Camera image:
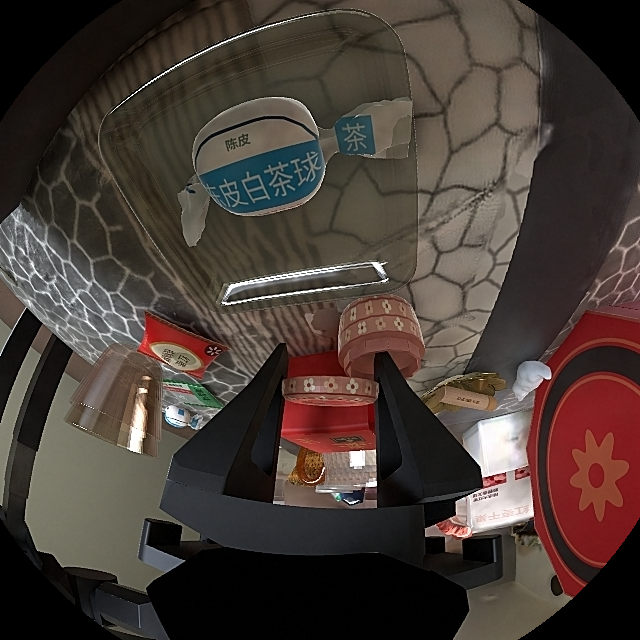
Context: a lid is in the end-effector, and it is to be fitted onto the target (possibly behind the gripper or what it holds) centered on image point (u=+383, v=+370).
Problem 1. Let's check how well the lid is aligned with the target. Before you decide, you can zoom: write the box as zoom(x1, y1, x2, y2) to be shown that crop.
zoom(200, 220, 550, 570)
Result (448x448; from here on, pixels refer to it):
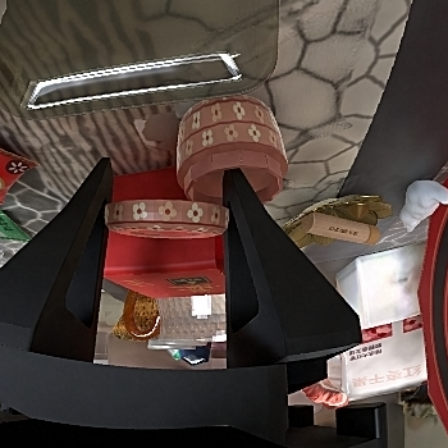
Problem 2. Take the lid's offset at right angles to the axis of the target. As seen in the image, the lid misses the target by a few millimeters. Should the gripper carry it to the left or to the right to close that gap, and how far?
To the right, 26 mm
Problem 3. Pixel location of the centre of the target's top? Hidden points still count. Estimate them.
[234, 192]
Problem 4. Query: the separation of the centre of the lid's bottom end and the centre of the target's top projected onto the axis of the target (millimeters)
9
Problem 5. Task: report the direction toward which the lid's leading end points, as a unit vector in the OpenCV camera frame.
[0.04, -0.92, 0.39]
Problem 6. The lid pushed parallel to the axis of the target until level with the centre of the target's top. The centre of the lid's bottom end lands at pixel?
[167, 189]
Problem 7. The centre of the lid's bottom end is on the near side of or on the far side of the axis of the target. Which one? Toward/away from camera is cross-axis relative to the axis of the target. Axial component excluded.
near side
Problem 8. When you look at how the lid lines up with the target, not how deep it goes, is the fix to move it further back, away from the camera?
Yes
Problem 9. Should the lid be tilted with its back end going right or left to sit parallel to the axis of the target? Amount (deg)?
3° right
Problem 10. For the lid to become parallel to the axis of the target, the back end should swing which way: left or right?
right
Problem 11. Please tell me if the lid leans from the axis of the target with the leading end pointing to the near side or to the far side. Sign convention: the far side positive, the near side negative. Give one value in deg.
-15
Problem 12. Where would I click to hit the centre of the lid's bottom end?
[166, 210]
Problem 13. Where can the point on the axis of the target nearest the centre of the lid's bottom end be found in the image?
[236, 212]
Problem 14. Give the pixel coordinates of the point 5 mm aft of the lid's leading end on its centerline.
[166, 224]
